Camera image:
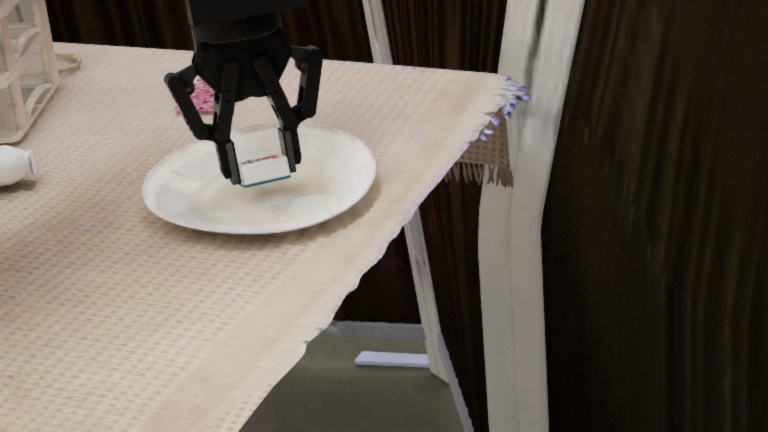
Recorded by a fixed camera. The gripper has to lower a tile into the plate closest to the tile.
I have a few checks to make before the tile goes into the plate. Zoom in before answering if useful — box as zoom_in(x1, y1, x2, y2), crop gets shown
zoom_in(110, 20, 490, 400)
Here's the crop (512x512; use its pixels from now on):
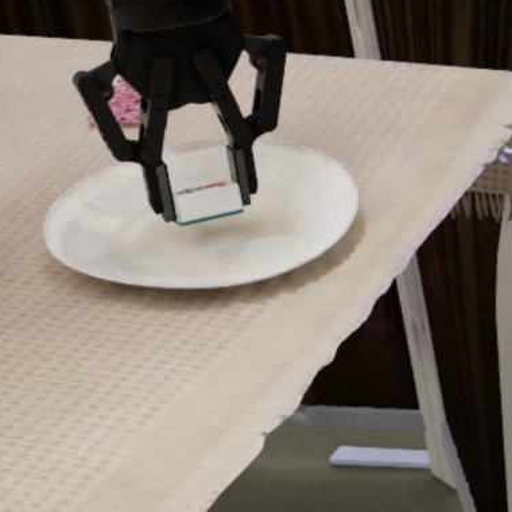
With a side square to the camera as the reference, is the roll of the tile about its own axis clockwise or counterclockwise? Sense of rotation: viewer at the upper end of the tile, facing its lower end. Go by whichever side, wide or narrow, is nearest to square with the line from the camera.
Counterclockwise
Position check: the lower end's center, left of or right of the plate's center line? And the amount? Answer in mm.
1.9 mm right
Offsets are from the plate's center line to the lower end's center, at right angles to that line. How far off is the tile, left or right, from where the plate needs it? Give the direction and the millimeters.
1.9 mm right
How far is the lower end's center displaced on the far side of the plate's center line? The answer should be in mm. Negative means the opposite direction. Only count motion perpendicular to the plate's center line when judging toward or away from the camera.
-0.4
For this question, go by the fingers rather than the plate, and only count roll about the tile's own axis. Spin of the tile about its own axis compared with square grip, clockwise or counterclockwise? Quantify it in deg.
0°
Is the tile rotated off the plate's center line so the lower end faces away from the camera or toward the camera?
Toward
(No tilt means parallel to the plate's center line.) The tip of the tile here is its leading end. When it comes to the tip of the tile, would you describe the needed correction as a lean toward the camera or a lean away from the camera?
Away
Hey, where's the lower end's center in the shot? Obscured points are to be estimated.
(207, 216)
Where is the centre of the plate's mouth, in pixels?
(205, 224)
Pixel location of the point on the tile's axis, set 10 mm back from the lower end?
(204, 201)
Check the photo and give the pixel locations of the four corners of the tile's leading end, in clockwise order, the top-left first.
(171, 221), (235, 207), (244, 212), (179, 226)
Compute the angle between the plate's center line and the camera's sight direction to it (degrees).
65
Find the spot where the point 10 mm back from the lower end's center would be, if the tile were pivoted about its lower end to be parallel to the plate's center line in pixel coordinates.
(206, 202)
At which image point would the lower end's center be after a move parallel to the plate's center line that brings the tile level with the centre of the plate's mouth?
(208, 224)
